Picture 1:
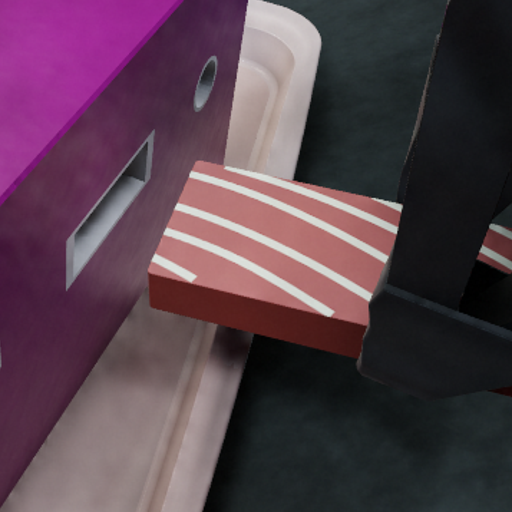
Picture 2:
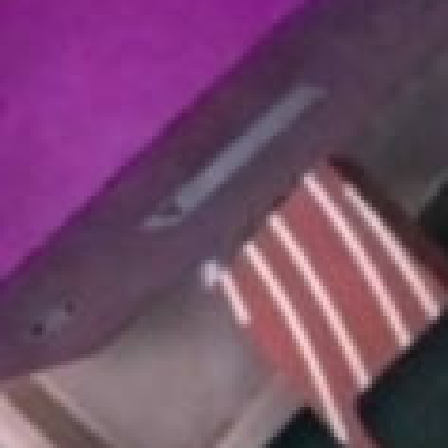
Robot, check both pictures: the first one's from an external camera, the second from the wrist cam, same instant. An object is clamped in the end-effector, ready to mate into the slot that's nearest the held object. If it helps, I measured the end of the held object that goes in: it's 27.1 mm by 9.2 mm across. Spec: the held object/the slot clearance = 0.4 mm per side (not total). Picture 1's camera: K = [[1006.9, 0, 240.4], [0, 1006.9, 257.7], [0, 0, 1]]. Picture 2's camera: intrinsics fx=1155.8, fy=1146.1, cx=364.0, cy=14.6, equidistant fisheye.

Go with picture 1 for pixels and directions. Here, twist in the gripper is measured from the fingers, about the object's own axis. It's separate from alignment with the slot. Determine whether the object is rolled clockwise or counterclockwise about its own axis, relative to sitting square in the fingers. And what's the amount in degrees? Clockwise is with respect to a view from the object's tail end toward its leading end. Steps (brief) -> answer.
Across its leading end, its midline runs from [145, 289] to [196, 177]
Square in the fingers, that would run from [145, 284] to [196, 183]
So it's rolled about 6° counterclockwise
=> 6 deg counterclockwise

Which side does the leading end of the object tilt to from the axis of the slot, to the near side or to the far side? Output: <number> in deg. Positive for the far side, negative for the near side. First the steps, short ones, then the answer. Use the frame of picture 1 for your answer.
If it were straight, the object would be seen about 76° from end-on
It's seen about 76° from end-on
Its tail end leans 76 - 76 = 0°
=> 0

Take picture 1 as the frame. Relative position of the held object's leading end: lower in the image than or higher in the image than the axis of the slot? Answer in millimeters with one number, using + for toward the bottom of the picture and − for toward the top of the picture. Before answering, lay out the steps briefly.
Leading end at [172, 231], slot at [112, 206]
Gap along the axis ≈ 11.4 mm
Pushed straight in, it lands at [111, 208]
Its miss has a component of 2.2 px toward the bottom of the picture
Scale that way ≈ 5.78 px/mm
Offset = 2.2 / 5.78 = 0.4 mm
=> +0.4

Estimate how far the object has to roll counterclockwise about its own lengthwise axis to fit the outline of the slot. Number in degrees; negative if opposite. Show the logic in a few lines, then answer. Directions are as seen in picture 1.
Across its leading end, its midline runs from [145, 289] to [196, 177]
Matched to the slot, that would run from [145, 284] to [196, 183]
So it's rolled about 6° counterclockwise
=> -6

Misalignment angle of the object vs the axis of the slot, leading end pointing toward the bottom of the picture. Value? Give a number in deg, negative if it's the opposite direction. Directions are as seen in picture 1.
+7

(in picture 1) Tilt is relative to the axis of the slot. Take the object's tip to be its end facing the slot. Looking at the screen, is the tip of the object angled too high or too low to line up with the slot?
Too low

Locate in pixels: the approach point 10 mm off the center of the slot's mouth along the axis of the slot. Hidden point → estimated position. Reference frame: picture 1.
[164, 226]

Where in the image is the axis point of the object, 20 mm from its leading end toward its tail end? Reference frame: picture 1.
[285, 257]

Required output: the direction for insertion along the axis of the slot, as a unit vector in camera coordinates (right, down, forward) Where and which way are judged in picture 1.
[-0.92, -0.34, 0.17]

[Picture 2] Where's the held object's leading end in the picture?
[279, 220]

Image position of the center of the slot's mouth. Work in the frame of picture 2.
[233, 159]

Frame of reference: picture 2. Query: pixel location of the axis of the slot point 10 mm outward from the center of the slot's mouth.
[273, 212]

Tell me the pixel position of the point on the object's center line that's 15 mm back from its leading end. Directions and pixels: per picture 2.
[346, 296]

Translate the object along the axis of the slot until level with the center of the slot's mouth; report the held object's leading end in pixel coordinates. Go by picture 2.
[233, 159]
